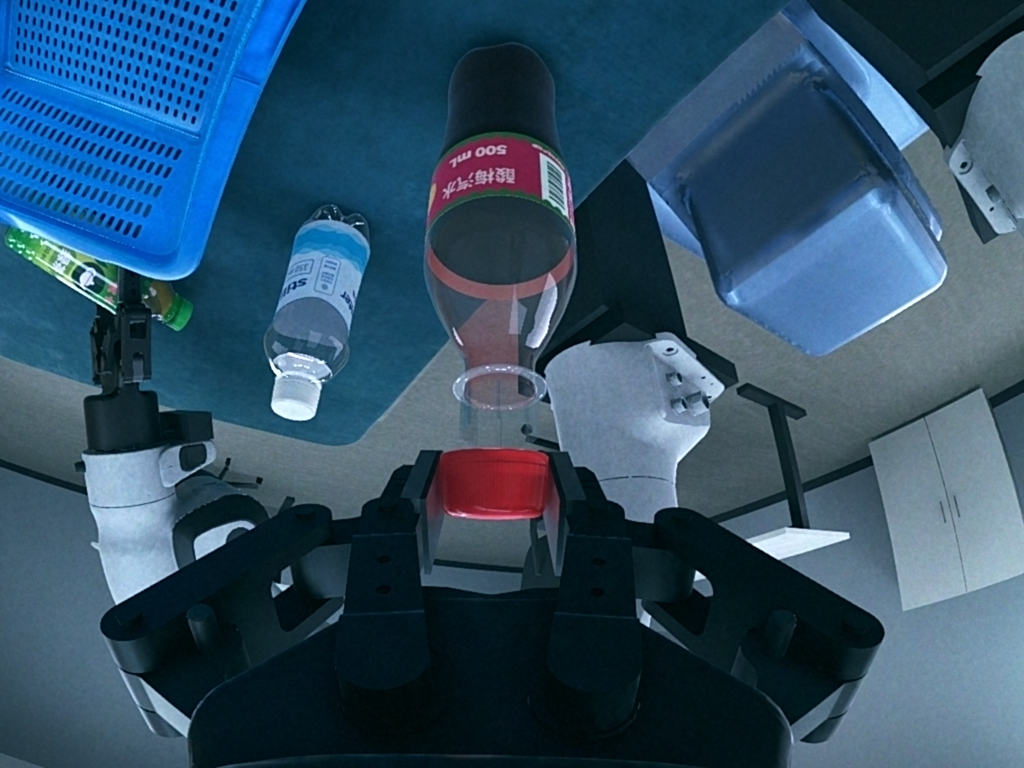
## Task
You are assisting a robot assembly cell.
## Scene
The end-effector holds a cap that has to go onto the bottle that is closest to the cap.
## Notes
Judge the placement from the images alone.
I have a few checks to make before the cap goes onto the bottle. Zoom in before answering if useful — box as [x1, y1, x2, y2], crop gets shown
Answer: [350, 310, 590, 550]
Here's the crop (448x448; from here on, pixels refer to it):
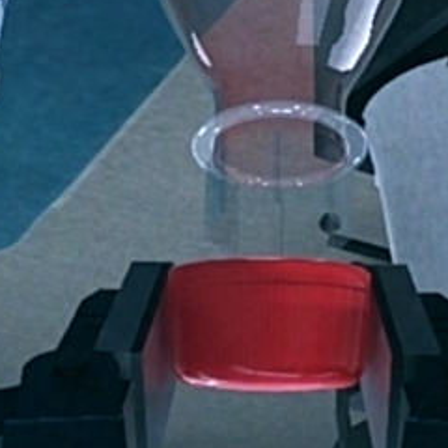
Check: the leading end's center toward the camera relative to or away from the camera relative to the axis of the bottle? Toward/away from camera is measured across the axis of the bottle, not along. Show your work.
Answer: Leading end at (269, 273), bottle at (280, 235)
Gap along the axis ≈ 11.6 mm
Pushed straight on, it lands at (269, 206)
Its miss has a component of 29.0 px toward the camera
Scale that way ≈ 2.47 px/mm
Offset = 29.0 / 2.47 = 11.7 mm
Final answer: Toward
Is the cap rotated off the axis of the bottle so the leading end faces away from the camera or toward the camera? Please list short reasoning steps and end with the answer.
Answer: If it were straight, the cap would be seen about 69° from end-on
It's seen about 82° from end-on
Its rear end leans 82 - 69 = 13° away from the camera, so its leading end points toward the camera
Final answer: Toward
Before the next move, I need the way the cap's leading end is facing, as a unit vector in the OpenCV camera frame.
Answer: [0.00, -0.96, 0.28]
